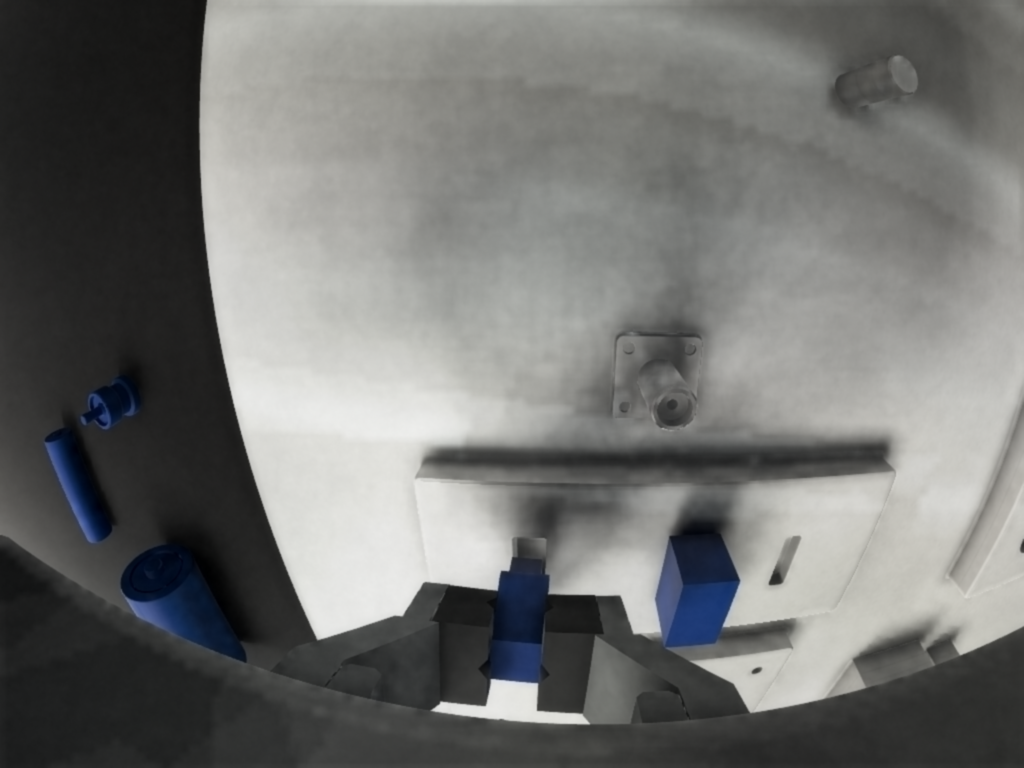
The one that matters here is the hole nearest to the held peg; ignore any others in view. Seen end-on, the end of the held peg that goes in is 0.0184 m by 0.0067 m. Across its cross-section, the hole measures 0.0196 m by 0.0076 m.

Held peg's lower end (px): (524, 593)
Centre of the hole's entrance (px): (529, 569)
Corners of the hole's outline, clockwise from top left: (512, 537), (546, 538), (545, 597), (514, 596)
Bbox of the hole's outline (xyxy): [512, 537, 546, 597]
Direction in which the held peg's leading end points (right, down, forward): [0.08, -0.09, 0.99]
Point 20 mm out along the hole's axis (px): (523, 636)
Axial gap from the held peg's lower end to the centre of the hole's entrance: 5.6 mm
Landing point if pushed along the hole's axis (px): (525, 576)
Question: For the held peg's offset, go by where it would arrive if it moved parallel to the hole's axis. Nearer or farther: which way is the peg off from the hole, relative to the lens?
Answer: Farther
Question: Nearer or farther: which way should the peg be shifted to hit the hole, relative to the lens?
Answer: Nearer
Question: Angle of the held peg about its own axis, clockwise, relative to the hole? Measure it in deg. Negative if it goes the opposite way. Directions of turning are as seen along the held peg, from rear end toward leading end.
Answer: 4
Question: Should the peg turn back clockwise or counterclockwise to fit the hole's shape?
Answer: counterclockwise
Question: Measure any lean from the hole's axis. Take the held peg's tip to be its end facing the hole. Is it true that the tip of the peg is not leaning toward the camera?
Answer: Yes
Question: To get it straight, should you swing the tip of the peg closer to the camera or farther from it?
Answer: closer
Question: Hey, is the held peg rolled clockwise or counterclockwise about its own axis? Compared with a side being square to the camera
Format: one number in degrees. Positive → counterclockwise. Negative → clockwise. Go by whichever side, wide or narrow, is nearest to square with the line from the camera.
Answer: 1
